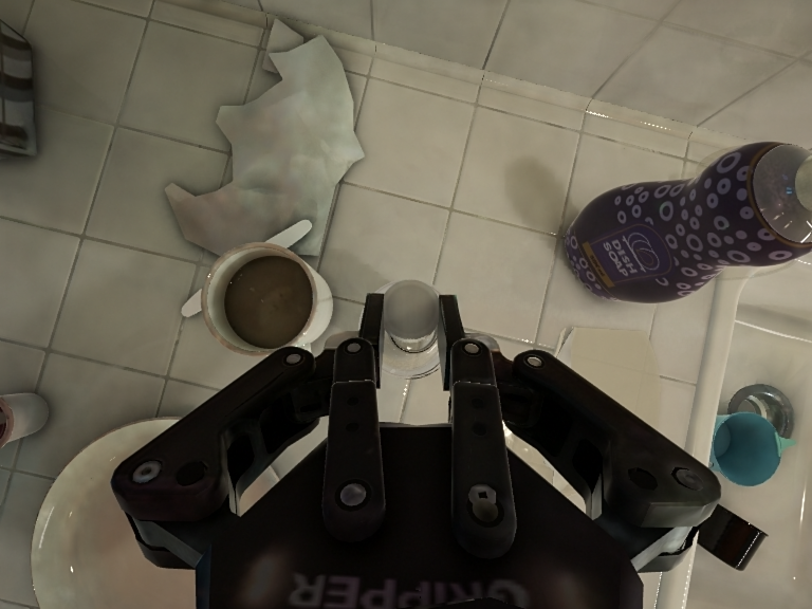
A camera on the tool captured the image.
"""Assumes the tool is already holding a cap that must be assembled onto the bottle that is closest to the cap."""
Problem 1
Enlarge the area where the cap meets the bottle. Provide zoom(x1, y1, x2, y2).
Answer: zoom(370, 260, 490, 380)
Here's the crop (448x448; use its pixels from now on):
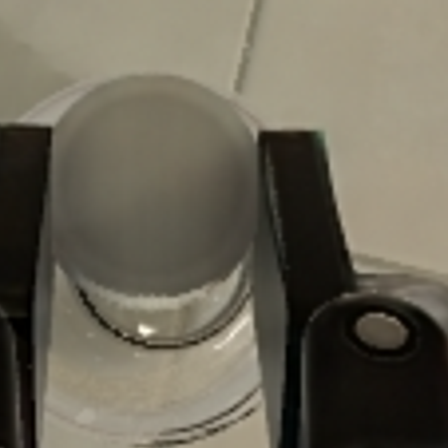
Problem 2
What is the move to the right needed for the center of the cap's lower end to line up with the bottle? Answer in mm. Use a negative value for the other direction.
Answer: 4.0
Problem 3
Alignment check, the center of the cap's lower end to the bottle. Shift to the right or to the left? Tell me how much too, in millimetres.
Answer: right, 4.0 mm
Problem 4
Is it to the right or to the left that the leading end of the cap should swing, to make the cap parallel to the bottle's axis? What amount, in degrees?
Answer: left, 1°
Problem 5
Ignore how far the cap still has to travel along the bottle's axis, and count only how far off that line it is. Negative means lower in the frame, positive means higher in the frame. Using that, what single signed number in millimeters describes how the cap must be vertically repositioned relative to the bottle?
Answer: -6.3 mm
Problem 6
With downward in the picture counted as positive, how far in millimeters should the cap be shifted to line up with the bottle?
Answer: +6.3 mm
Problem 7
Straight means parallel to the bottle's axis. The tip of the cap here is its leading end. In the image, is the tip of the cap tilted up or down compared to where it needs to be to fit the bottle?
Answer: down
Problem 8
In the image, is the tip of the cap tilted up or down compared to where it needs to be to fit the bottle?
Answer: down
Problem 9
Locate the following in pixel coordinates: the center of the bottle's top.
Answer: (166, 255)
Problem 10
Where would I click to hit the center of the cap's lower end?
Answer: (148, 200)
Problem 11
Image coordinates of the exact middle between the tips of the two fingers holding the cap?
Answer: (150, 204)
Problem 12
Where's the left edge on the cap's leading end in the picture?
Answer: (37, 200)
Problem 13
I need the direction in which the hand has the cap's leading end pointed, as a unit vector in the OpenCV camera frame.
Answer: [-0.03, 0.17, 0.99]
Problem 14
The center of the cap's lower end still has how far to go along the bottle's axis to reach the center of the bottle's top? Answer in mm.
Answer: Hard to tell from nearly end-on: about 10 to 32 mm. A side view would help.
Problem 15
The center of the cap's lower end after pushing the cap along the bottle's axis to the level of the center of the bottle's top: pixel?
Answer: (136, 208)
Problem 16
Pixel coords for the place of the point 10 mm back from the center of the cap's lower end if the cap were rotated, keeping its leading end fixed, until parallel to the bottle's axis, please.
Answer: (153, 196)
